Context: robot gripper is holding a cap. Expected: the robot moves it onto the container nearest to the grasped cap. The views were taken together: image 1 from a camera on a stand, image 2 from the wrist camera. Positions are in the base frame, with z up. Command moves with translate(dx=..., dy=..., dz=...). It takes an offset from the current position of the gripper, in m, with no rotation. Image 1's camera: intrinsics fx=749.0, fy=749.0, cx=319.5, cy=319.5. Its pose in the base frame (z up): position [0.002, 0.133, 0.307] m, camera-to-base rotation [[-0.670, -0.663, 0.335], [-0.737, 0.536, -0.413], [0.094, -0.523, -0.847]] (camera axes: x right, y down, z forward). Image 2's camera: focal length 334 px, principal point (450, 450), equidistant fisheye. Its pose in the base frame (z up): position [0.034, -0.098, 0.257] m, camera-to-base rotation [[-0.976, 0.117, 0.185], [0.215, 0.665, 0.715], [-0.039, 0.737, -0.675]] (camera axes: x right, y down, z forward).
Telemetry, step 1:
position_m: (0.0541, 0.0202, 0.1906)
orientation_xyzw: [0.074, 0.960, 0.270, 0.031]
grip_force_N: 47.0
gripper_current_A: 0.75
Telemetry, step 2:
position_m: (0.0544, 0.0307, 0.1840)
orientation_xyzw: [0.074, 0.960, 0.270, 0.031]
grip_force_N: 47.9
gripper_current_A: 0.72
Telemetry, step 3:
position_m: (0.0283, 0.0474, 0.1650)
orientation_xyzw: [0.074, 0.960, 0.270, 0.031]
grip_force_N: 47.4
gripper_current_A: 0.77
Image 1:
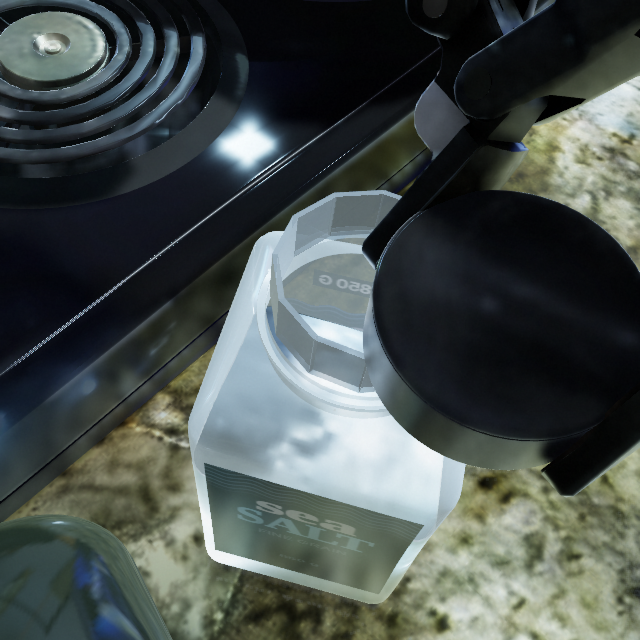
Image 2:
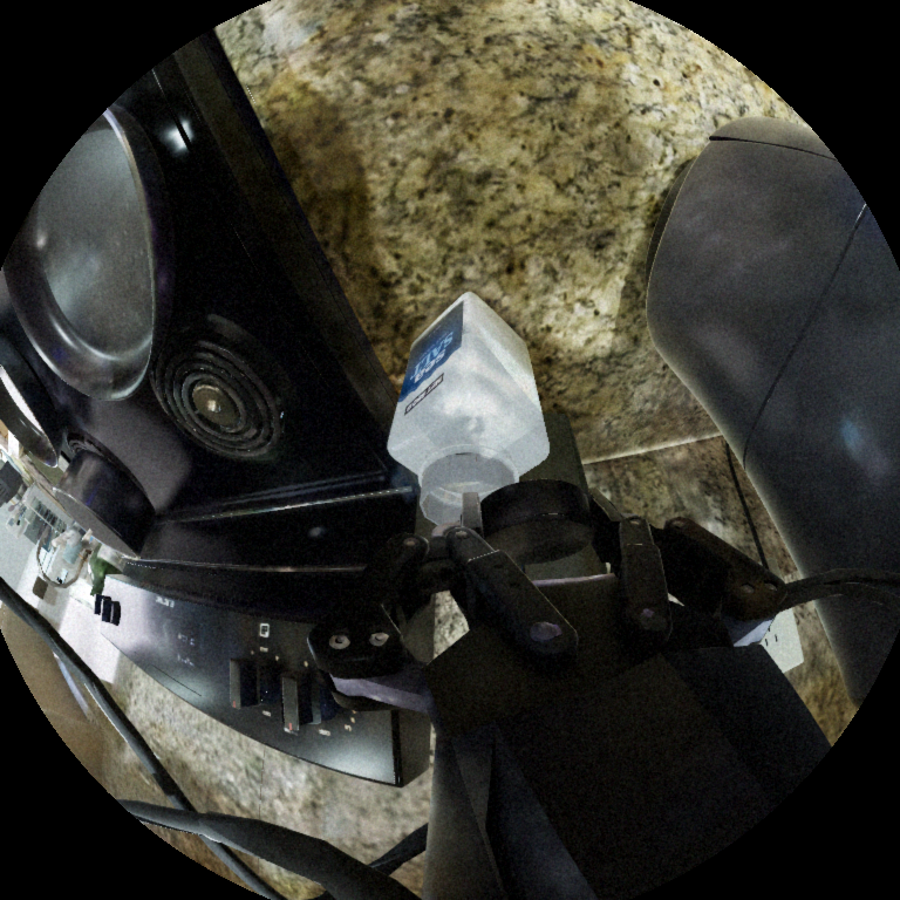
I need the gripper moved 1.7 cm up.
translate(dx=0.0000, dy=0.0000, dz=0.0170)

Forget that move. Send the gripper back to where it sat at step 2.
translate(dx=0.0261, dy=-0.0167, dz=0.0190)

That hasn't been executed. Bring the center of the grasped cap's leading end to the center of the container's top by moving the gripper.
translate(dx=0.0322, dy=0.0016, dz=-0.0054)
